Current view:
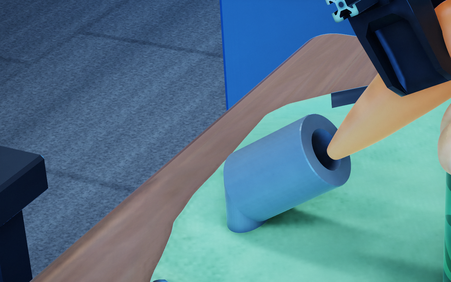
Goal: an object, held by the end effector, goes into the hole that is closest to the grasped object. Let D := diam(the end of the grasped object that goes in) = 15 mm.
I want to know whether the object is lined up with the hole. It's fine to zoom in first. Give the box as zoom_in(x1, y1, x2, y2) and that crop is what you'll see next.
zoom_in(251, 50, 451, 250)
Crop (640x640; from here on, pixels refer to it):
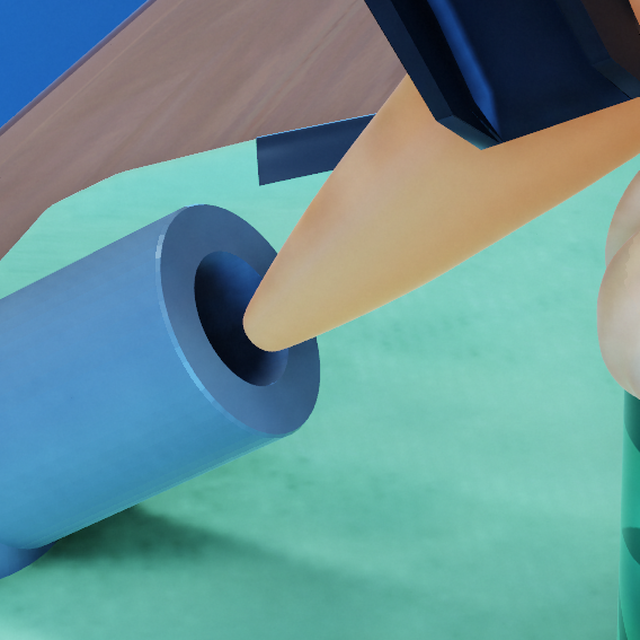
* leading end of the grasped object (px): [255, 336]
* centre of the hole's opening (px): [241, 318]
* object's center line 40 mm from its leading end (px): [471, 151]
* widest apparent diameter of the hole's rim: 145 px
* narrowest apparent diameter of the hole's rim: 78 px
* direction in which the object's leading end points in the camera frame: [-0.59, 0.55, 0.59]
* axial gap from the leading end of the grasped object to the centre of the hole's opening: 1.9 mm
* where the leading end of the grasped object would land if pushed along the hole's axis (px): [243, 342]
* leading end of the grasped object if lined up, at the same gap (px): [253, 312]
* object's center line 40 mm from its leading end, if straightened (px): [514, 214]
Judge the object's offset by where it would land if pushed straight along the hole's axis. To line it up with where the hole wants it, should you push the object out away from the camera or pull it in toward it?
Push out
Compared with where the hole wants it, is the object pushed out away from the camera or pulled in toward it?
Pulled in
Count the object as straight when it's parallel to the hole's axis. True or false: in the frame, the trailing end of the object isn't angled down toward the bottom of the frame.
True
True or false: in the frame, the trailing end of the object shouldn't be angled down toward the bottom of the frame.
False
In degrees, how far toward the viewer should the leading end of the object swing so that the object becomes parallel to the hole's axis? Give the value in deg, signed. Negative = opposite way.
1
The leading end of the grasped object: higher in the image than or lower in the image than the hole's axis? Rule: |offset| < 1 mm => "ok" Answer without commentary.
lower
